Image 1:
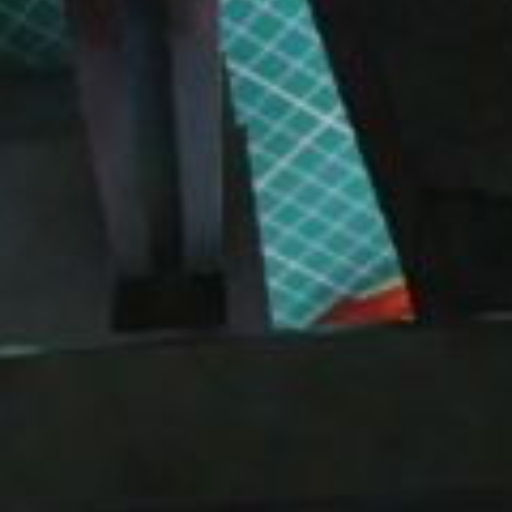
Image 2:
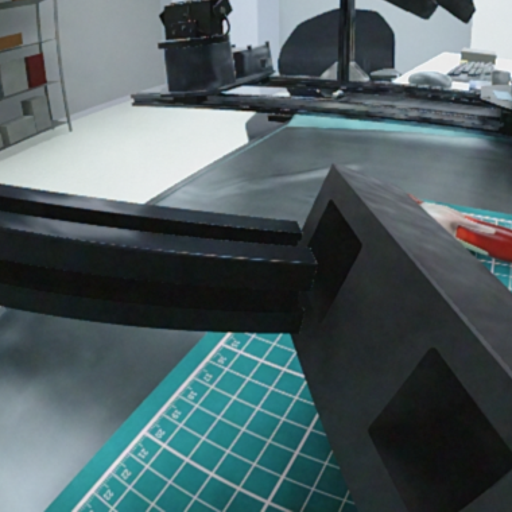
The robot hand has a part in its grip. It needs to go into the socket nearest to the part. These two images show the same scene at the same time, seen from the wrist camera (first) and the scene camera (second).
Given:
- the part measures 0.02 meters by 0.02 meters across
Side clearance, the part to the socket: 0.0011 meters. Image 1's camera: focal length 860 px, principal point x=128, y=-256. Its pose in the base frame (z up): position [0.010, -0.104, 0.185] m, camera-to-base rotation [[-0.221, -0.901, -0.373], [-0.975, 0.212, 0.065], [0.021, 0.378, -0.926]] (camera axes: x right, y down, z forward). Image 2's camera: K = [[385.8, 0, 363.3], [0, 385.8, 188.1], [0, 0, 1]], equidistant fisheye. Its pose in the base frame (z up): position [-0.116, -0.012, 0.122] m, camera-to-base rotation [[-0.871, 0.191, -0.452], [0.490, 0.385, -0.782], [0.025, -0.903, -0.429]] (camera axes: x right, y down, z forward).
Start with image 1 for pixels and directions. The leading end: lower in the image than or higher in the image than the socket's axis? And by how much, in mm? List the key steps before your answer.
Leading end at x=164, y=218, socket at x=165, y=261
Gap along the axis ≈ 4.6 mm
Pushed straight in, it lands at x=165, y=224
Its miss has a component of 37.0 px up in the image
Scale that way ≈ 5.76 px/mm
Offset = 37.0 / 5.76 = 6.4 mm
So: 6.4 mm higher
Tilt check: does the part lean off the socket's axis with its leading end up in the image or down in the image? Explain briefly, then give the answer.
Leading end at x=164, y=218
50 mm back along its center line: x=150, y=80
If it were straight, that would be at x=151, y=137
The difference has a component of 58.5 px up in the image
At about 6.62 px/mm, that's 58.5 / 6.62 = 8.8 mm
Its rear end leans asin(8.8 / 50) = 10° that way, so its leading end points down in the image
So: down
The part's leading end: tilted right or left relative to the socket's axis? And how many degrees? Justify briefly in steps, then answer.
Leading end at x=164, y=218
50 mm back along its center line: x=150, y=80
If it were straight, that would be at x=151, y=137
The difference has a component of 0.3 px left
At about 6.42 px/mm, that's 0.3 / 6.42 = 0.0 mm
Its rear end leans asin(0.0 / 50) = 0° that way
So: 0°
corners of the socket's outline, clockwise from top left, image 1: x=106, y=202, x=215, y=194, x=229, y=325, x=110, y=334
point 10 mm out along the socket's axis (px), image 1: x=163, y=250
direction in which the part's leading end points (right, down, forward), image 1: [0.07, 0.78, 0.62]
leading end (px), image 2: x=297, y=276
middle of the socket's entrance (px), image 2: x=325, y=259
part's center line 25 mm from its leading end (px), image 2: x=190, y=268
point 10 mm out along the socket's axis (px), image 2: x=286, y=250
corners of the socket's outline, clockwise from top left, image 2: x=330, y=197, x=363, y=245, x=320, y=326, x=296, y=269
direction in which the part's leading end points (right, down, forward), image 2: [0.89, 0.12, 0.44]
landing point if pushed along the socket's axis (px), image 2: x=314, y=279
